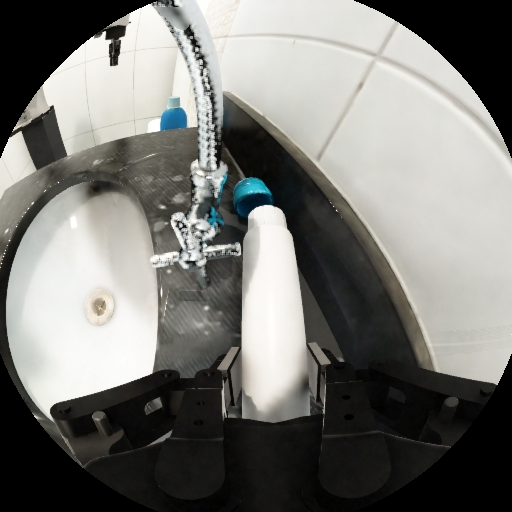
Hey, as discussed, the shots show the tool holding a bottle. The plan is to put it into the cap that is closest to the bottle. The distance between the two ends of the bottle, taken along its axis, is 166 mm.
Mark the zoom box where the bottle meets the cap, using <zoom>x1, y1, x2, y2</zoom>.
<zoom>180, 100, 430, 350</zoom>
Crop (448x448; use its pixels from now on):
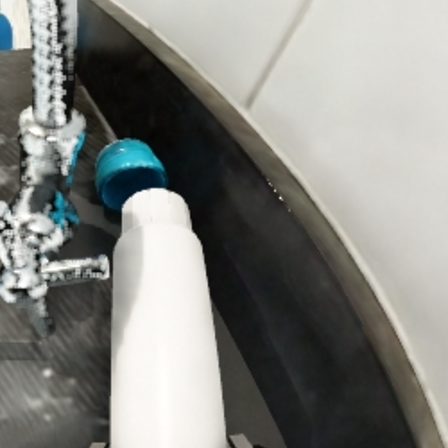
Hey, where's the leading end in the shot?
(154, 213)
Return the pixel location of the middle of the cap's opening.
(134, 190)
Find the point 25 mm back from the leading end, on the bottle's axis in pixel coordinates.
(157, 252)
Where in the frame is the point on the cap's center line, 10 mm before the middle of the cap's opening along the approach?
(138, 204)
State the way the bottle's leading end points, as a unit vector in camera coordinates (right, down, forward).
[-0.02, -0.84, 0.55]
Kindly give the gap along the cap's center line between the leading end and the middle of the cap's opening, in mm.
21.0
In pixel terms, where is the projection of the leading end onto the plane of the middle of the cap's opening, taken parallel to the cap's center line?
(144, 183)
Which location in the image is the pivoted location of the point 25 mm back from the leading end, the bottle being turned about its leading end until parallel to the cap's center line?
(169, 254)
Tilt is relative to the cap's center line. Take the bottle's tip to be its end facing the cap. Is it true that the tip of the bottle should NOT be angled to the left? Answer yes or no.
no
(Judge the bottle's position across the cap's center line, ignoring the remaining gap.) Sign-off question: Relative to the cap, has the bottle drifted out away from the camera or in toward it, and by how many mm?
In toward the camera, 2.9 mm
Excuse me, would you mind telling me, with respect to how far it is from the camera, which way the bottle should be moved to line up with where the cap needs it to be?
Farther from the camera
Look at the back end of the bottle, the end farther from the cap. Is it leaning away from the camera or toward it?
Toward it
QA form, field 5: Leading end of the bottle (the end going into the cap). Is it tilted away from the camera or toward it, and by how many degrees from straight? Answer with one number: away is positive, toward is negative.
9°
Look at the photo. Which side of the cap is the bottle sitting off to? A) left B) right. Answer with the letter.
B
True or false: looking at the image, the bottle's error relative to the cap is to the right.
True
